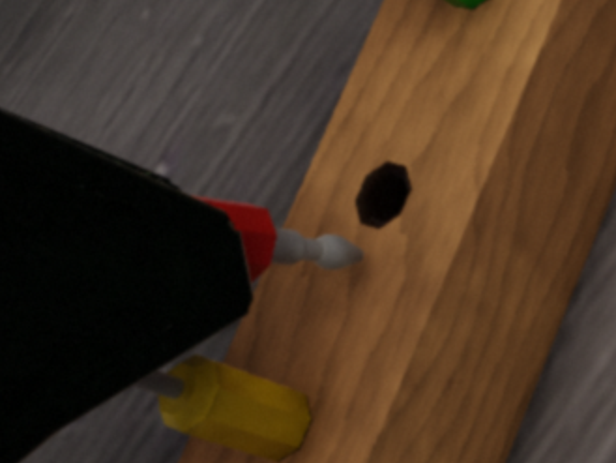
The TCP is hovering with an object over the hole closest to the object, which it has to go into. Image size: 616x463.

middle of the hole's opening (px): [383, 194]
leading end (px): [360, 255]
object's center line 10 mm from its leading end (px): [298, 248]
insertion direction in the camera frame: [0.51, 0.37, 0.78]
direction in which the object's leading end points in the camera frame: [0.60, 0.14, 0.79]
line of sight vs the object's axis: 49°
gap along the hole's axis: 2.3 mm
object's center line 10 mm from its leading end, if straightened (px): [306, 229]
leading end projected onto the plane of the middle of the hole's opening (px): [372, 261]
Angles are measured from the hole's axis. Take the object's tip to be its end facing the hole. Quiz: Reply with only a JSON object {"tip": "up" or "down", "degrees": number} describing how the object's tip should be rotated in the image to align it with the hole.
{"tip": "down", "degrees": 14}
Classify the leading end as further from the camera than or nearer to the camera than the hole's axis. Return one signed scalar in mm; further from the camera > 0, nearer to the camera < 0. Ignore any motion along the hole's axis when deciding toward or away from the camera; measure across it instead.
-4.2
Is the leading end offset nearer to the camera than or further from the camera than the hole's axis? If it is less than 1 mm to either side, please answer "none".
nearer
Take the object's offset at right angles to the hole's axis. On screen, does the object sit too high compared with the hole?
No
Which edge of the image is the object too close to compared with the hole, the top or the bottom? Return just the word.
bottom
